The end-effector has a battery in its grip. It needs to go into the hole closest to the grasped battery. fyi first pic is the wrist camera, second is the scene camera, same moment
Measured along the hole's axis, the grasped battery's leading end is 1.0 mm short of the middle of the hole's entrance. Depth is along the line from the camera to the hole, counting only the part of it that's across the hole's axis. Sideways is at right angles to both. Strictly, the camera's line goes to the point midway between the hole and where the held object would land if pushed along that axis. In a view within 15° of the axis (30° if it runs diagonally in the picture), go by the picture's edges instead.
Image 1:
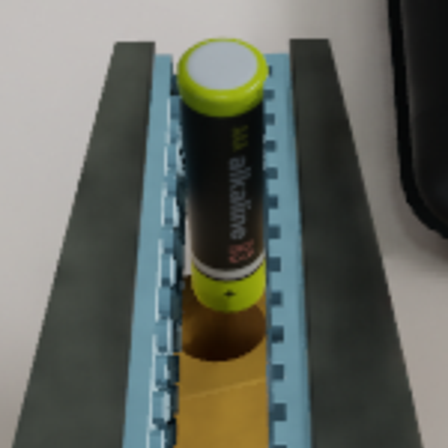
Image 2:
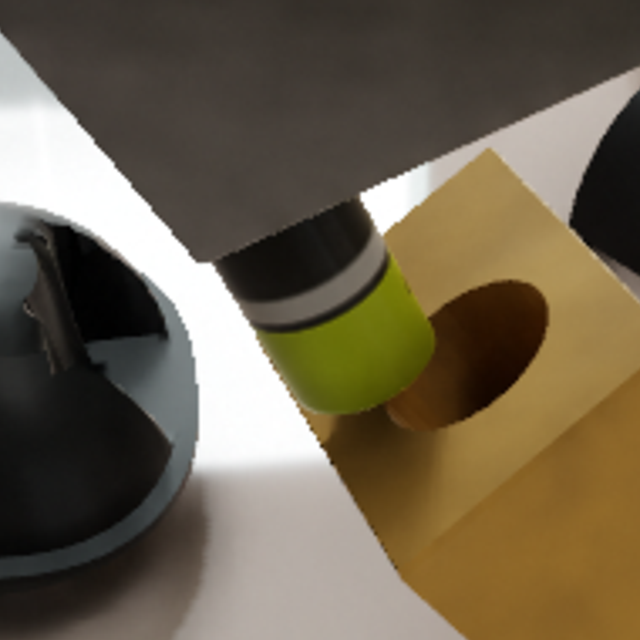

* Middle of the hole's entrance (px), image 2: (465, 353)
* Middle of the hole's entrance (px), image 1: (218, 326)
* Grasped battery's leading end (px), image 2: (374, 379)
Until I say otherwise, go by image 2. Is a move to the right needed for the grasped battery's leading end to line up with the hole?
Yes
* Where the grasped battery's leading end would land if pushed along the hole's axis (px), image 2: (383, 388)
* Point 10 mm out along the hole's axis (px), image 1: (215, 273)
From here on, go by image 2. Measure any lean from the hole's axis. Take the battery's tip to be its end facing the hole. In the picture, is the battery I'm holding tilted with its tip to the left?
Yes
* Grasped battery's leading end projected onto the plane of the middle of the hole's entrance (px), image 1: (229, 293)
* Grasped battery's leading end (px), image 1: (228, 288)
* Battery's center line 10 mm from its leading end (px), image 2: (309, 268)
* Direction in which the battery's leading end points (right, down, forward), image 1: [0.06, 0.61, 0.79]
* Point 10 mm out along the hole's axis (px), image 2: (376, 256)
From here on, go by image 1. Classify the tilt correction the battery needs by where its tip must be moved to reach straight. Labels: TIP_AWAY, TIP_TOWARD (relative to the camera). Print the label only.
TIP_TOWARD
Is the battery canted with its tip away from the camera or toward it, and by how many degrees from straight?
Tip away from the camera, 12°
